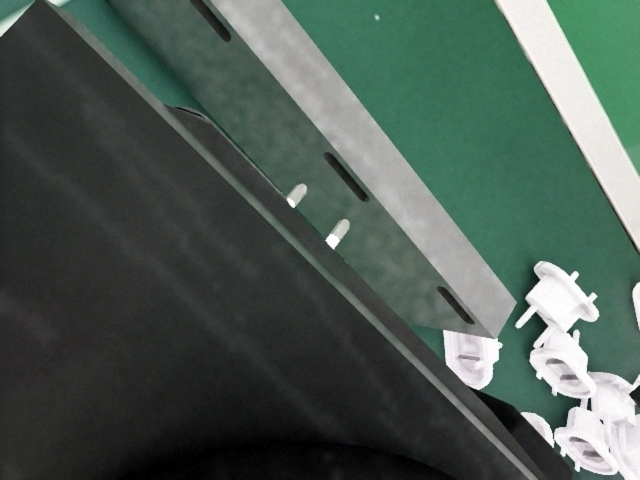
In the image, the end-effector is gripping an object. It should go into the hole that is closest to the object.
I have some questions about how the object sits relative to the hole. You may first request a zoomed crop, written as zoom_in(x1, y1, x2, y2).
zoom_in(270, 70, 440, 240)
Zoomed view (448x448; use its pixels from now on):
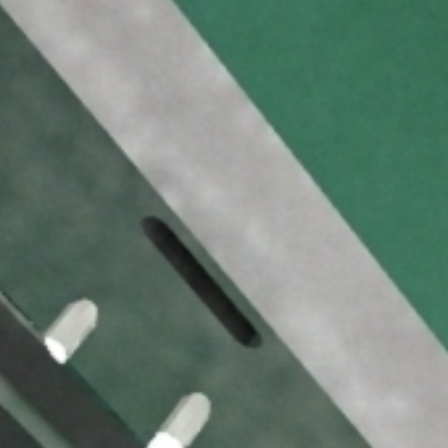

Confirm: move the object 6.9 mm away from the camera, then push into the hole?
Not yet. Tilt the object's tail end 2 deg left and 3 deg away from the camera, pivoting on its leading end. Roll it 16 deg clockwise, as seen from its tail end. Then make that move, and guide it straight in.
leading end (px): (146, 352)
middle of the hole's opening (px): (202, 284)
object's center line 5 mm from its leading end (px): (123, 382)
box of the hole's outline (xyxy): [140, 216, 263, 348]
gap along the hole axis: 15.9 mm
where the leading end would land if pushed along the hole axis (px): (220, 264)
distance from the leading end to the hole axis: 6.9 mm
